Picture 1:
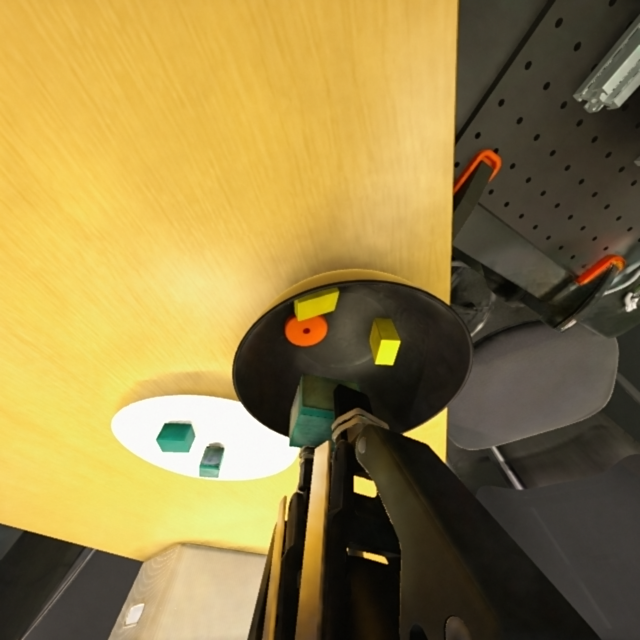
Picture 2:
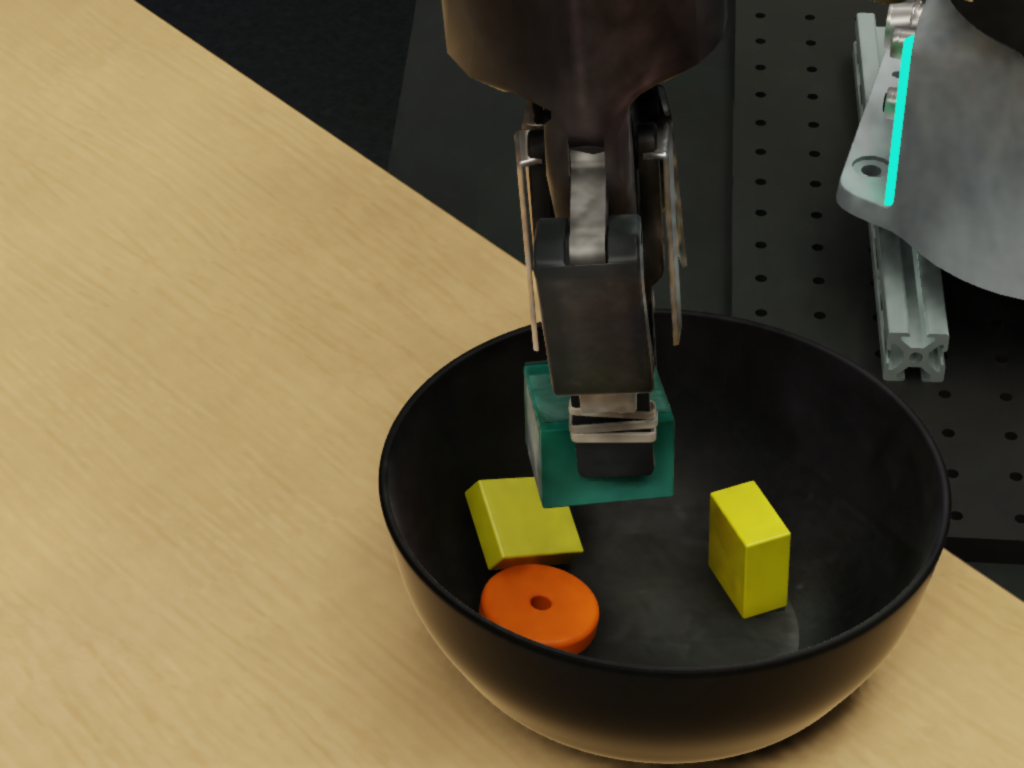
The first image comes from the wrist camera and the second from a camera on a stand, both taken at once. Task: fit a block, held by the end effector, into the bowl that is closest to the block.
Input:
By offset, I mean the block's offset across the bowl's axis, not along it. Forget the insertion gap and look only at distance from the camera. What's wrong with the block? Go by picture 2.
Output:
Too close to the camera.
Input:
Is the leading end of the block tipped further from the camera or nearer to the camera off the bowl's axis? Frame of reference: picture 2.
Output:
Nearer
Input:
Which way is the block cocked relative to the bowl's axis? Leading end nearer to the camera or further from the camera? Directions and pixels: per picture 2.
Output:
Nearer
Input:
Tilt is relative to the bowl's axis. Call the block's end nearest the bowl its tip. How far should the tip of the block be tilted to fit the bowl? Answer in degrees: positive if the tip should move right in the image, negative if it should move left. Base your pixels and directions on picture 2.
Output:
-2°
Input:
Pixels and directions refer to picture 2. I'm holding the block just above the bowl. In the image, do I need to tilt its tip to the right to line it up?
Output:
No
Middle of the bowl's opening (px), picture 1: (352, 386)
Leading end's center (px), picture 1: (323, 397)
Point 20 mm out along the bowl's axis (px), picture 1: (356, 410)
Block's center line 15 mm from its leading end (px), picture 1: (324, 415)
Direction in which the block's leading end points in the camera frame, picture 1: [-0.06, -0.47, 0.88]
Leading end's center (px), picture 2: (597, 469)
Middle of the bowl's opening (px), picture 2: (664, 475)
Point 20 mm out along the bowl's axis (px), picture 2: (667, 424)
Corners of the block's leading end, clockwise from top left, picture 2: (524, 441), (651, 430), (674, 497), (541, 509)
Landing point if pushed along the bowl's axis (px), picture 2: (596, 492)
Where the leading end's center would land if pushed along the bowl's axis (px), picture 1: (322, 386)
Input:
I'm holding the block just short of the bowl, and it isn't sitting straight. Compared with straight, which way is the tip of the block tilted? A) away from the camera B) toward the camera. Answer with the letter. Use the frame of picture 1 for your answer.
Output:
A
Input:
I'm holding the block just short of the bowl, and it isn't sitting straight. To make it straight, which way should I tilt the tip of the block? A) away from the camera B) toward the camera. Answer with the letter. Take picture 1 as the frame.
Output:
B
